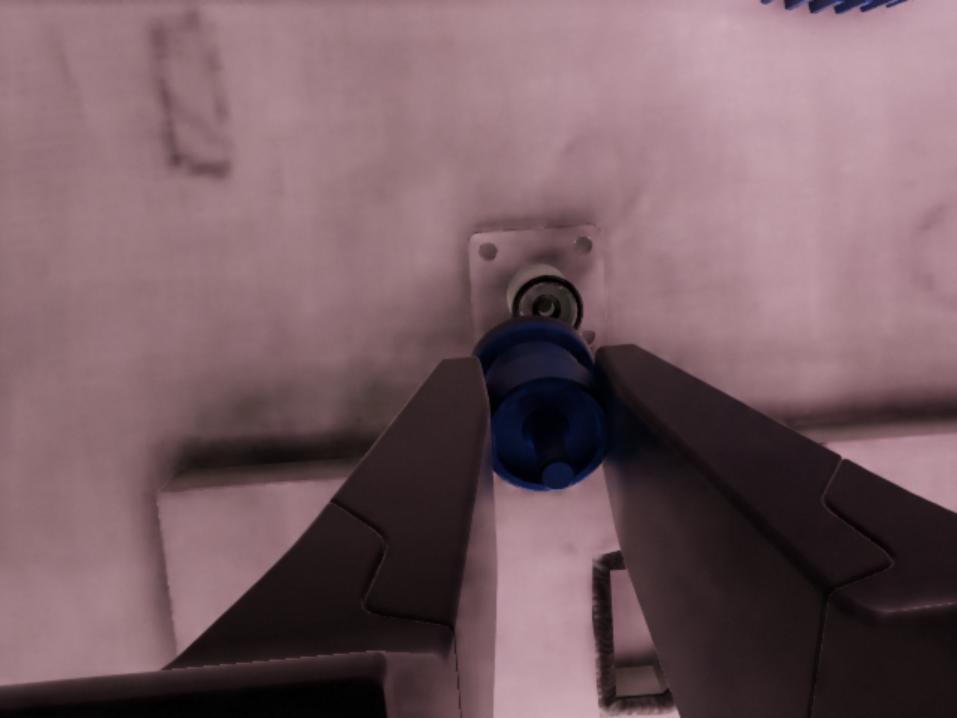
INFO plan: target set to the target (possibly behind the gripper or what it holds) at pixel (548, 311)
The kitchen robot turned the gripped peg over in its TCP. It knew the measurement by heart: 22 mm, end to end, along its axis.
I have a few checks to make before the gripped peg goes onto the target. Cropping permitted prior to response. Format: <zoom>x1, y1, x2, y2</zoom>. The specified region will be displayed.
<zoom>390, 220, 680, 510</zoom>
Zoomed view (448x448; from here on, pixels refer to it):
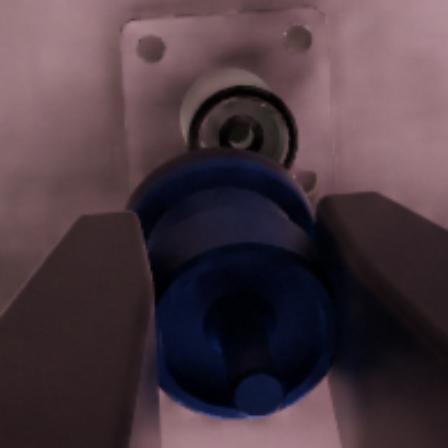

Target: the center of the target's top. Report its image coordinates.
(243, 141)

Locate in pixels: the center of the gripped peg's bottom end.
(215, 234)

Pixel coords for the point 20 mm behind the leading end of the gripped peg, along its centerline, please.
(253, 376)

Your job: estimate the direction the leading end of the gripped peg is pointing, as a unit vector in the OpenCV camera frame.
[-0.07, -0.43, 0.90]

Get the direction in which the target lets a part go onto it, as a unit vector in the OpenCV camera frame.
[-0.02, -0.18, 0.98]

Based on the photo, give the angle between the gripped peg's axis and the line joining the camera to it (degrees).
27°

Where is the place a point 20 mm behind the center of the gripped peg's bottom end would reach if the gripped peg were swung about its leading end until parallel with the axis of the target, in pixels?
(237, 298)

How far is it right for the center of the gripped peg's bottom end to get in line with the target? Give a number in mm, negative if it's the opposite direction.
2.4

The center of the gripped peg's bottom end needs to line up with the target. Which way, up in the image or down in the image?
Up

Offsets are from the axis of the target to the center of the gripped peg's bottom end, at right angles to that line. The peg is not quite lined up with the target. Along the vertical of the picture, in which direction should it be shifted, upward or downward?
Upward

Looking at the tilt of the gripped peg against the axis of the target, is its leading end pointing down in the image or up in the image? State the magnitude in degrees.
Up, 15°

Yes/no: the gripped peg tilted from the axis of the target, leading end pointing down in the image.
No

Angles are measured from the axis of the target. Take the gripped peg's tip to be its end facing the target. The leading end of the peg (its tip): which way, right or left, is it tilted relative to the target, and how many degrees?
Left, 3°

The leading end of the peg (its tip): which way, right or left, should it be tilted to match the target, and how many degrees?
Right, 3°
